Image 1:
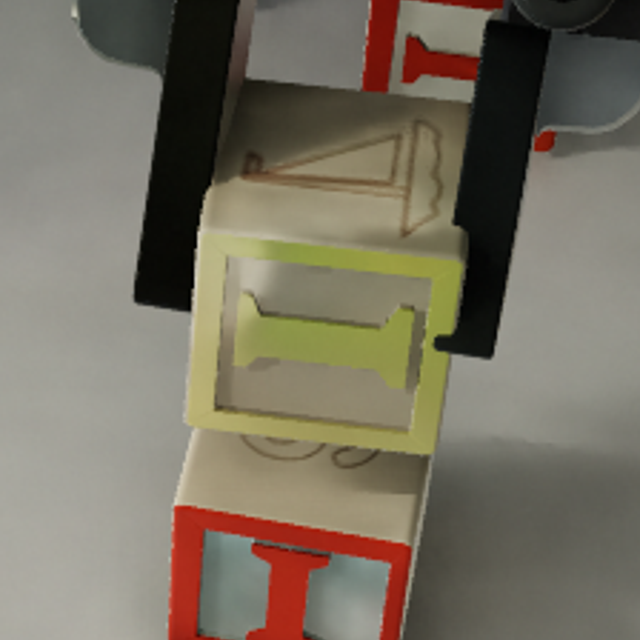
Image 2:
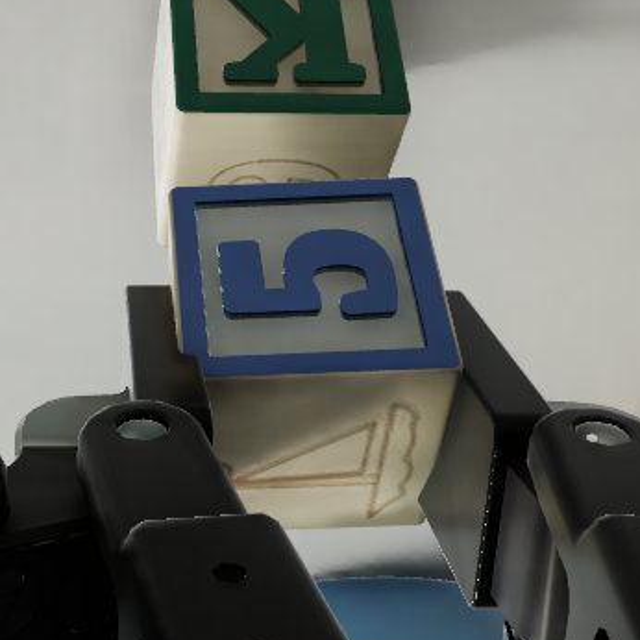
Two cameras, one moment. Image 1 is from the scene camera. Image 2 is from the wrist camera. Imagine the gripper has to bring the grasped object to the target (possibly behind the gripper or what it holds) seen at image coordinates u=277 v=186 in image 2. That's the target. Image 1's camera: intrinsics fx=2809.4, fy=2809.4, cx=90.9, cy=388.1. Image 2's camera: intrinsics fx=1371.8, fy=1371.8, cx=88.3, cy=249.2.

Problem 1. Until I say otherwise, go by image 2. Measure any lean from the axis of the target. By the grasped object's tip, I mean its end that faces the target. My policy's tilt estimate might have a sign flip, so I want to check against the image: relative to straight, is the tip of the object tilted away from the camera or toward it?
The tip is tilted away from the camera.
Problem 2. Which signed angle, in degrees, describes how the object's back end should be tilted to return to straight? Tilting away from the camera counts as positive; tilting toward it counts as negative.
+9°
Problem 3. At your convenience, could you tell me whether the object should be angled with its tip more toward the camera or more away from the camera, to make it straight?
Toward
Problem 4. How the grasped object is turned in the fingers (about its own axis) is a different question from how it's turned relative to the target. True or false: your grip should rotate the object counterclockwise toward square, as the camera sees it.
False
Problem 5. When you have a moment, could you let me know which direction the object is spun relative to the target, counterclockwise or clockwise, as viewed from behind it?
Counterclockwise
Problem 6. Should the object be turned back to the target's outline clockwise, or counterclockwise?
clockwise
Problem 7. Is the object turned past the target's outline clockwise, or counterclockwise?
counterclockwise
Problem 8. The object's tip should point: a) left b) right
b
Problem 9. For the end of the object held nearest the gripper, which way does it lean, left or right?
right
